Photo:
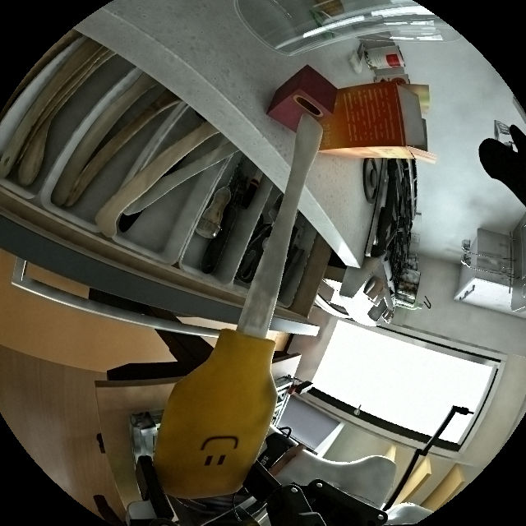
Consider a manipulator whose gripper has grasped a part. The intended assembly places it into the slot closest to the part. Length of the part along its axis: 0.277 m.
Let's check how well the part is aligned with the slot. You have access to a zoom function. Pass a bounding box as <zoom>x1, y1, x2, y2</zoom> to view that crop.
<zoom>270, 70, 400, 200</zoom>
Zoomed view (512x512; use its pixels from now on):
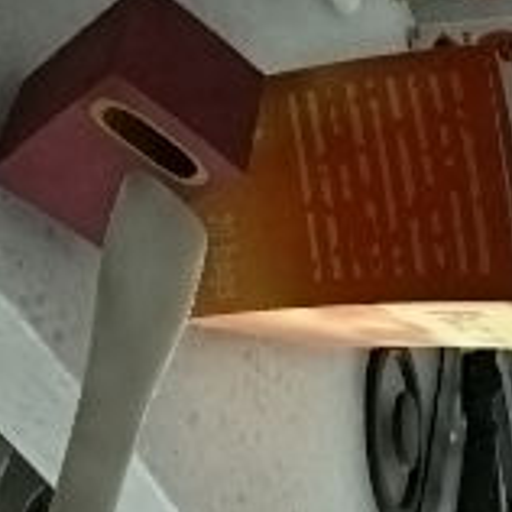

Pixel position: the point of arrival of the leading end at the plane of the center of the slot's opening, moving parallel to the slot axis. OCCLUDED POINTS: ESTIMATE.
x=175, y=173

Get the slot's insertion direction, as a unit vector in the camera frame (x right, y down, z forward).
[0.28, -0.96, 0.02]

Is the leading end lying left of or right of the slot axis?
right

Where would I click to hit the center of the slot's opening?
x=150, y=143

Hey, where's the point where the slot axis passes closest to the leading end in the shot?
x=142, y=170

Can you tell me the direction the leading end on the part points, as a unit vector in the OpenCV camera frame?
[0.28, -0.92, 0.26]

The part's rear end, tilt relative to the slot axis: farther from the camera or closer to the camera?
closer

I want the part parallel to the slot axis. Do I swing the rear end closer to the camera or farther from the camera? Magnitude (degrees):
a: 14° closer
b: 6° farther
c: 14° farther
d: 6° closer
c

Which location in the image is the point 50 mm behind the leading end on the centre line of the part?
x=127, y=355

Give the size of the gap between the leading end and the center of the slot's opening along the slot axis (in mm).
8.9 mm

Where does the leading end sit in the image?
x=168, y=200

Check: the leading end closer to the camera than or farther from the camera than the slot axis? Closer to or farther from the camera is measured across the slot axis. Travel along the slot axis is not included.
farther
